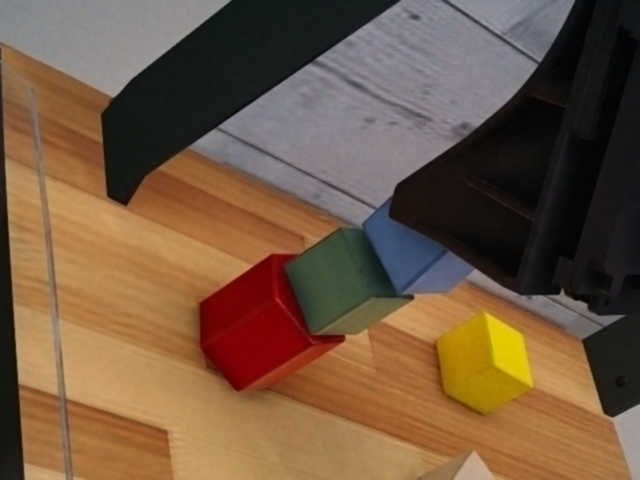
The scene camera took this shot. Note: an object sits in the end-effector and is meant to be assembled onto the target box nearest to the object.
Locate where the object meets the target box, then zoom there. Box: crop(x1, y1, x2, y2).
crop(290, 180, 480, 370)
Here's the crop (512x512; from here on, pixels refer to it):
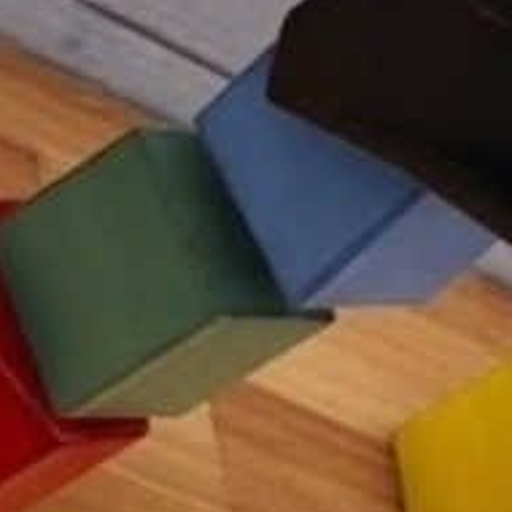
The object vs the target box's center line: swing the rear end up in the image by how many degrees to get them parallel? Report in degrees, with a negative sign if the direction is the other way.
-8
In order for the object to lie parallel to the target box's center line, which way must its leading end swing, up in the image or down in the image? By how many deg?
Up, 8°
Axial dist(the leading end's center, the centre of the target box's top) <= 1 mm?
No
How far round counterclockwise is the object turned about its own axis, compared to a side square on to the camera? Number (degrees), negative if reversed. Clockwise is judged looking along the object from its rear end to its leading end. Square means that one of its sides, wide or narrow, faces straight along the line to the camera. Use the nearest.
-25
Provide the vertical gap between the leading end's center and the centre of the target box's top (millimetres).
7.5 mm
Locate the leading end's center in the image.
[308, 214]
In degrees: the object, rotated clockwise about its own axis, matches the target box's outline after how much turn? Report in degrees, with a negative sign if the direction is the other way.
-2
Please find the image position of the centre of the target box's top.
[241, 222]
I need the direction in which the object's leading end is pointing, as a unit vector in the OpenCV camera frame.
[-0.60, 0.58, 0.55]
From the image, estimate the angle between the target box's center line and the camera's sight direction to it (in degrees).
61°
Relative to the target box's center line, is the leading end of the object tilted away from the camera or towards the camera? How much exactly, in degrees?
Away, 4°
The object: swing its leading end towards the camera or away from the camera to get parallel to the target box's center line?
Towards
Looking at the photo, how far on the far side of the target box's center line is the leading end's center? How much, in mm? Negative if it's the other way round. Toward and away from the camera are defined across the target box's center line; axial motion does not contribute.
3.1
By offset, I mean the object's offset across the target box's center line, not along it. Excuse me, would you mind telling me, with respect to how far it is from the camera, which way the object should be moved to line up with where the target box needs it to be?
Nearer the camera
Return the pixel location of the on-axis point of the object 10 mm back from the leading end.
[356, 170]
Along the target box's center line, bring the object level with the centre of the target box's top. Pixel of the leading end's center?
[266, 240]
